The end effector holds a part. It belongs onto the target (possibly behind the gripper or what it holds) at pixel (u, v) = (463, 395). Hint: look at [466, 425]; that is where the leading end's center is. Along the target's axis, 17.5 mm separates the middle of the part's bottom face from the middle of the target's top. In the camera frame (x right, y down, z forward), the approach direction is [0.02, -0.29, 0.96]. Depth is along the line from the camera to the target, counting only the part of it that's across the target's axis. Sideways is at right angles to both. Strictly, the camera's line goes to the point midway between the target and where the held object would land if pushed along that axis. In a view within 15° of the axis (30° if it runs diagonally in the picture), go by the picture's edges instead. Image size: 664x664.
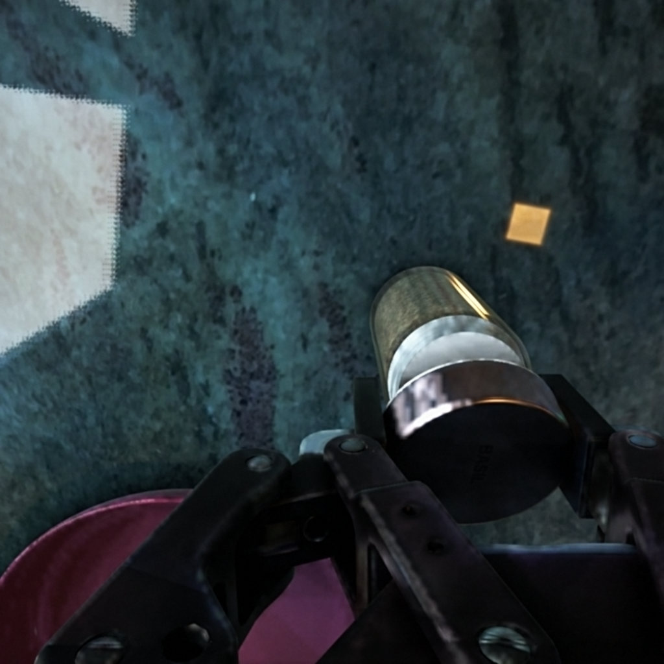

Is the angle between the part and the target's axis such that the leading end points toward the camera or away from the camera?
toward
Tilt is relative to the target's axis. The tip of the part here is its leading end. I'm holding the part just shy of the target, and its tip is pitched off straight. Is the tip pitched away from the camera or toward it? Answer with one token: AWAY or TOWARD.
TOWARD
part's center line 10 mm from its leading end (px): [475, 456]
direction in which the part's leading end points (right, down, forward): [-0.03, -0.60, 0.80]
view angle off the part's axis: 48°
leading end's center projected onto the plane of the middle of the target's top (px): [453, 398]
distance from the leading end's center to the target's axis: 3 mm
